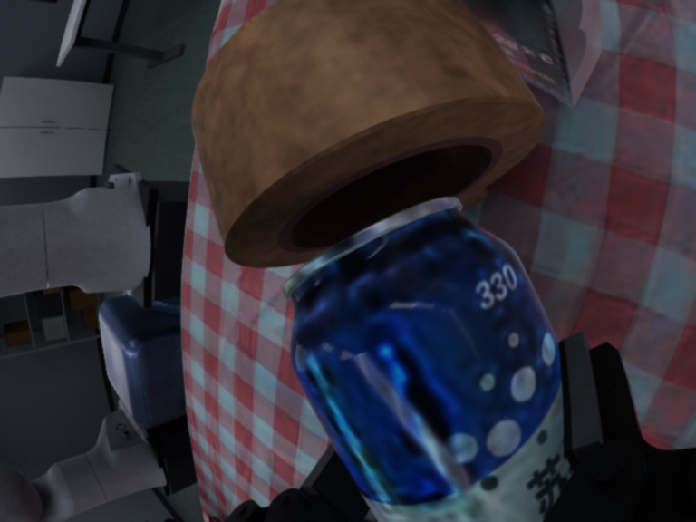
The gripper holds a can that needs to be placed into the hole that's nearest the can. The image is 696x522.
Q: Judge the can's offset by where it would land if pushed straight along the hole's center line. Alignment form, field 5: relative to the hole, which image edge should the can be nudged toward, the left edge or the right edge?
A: Right edge
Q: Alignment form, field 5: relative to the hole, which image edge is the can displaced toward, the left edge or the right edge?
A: Left edge
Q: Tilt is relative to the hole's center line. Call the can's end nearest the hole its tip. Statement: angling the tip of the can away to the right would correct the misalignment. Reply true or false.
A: true
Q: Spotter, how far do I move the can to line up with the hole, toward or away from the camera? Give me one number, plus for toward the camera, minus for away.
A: -13 mm
